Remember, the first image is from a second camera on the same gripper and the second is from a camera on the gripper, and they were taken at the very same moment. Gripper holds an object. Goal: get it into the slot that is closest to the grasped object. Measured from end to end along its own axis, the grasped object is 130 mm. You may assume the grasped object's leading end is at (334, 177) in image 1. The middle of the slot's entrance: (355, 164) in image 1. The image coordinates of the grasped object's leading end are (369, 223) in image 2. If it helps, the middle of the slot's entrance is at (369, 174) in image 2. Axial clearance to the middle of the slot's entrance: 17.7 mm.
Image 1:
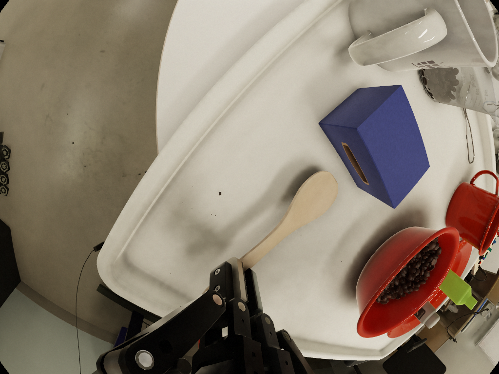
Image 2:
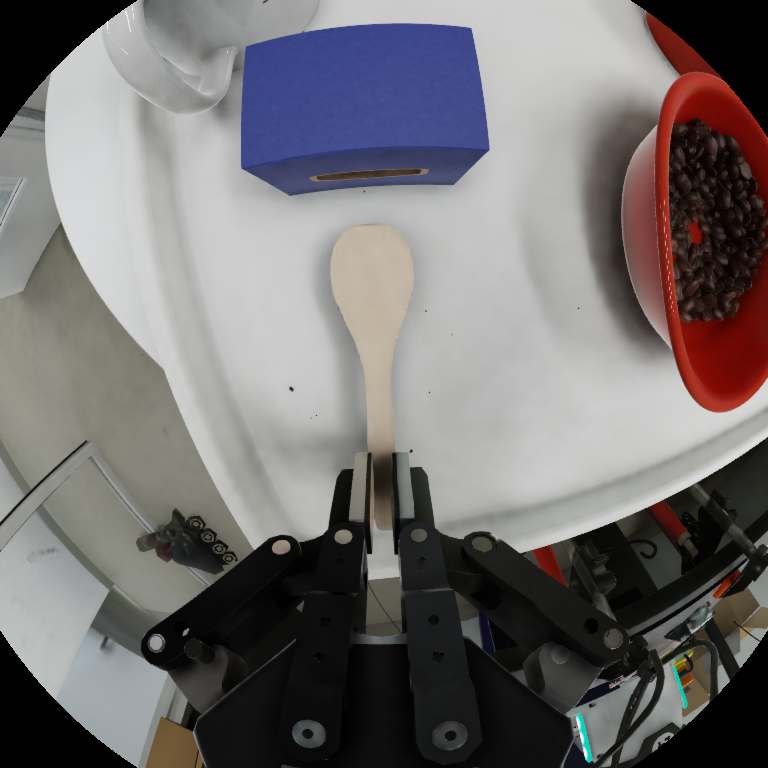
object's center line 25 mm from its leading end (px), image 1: (310, 202)
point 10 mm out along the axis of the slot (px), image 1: (345, 173)
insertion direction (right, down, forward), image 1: [0.75, -0.66, -0.11]
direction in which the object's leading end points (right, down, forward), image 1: [0.72, -0.69, 0.02]
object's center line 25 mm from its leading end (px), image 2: (373, 291)
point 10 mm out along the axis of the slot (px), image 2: (370, 201)
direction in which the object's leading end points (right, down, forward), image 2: [-0.05, -0.96, -0.27]
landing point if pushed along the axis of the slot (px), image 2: (367, 177)
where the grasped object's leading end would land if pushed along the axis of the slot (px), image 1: (351, 161)
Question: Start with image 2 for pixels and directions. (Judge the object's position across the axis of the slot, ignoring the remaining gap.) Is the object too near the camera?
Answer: No
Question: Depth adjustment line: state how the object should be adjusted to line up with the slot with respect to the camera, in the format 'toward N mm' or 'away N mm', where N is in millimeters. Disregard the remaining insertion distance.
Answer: toward 4.6 mm
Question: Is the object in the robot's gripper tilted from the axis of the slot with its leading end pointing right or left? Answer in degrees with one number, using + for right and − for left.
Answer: 0
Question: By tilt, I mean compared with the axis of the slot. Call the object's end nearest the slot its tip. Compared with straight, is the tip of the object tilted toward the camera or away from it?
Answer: The tip is tilted 7° away from the camera.
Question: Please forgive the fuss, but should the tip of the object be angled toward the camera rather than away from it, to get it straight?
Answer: Yes
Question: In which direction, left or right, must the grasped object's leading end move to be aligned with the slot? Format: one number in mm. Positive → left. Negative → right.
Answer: -0.8
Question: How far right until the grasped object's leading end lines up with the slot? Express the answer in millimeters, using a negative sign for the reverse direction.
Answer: 0.8
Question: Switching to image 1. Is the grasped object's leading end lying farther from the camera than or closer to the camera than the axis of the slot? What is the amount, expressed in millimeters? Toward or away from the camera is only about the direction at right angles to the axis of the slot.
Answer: 3.2 mm farther
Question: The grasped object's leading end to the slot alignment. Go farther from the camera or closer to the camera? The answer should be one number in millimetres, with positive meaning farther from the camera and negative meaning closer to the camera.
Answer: -3.2
